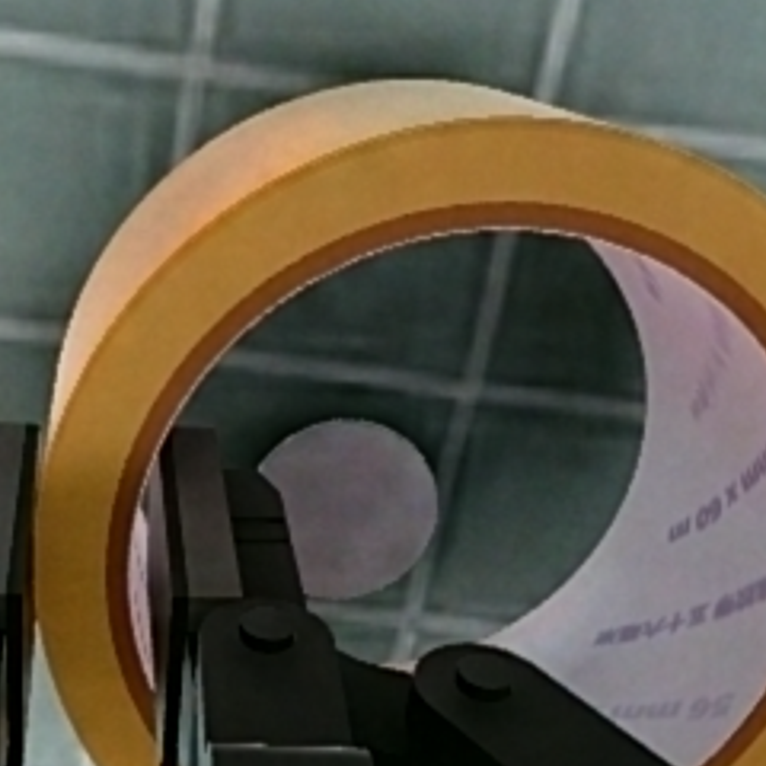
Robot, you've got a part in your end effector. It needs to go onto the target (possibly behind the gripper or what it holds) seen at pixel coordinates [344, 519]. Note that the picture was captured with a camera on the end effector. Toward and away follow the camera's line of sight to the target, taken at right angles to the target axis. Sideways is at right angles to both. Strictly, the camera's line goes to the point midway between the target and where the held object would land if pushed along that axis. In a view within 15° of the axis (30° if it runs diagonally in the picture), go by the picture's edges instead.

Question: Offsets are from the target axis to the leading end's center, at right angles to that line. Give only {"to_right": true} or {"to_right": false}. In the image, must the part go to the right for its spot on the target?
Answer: {"to_right": false}
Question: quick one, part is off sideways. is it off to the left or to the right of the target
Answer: to the right
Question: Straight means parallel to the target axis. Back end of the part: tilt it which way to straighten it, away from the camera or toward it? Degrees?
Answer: Away from the camera, 4°
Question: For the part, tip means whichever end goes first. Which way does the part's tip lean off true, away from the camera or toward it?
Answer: Away
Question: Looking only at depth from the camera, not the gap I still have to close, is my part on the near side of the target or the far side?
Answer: It's on the near side.
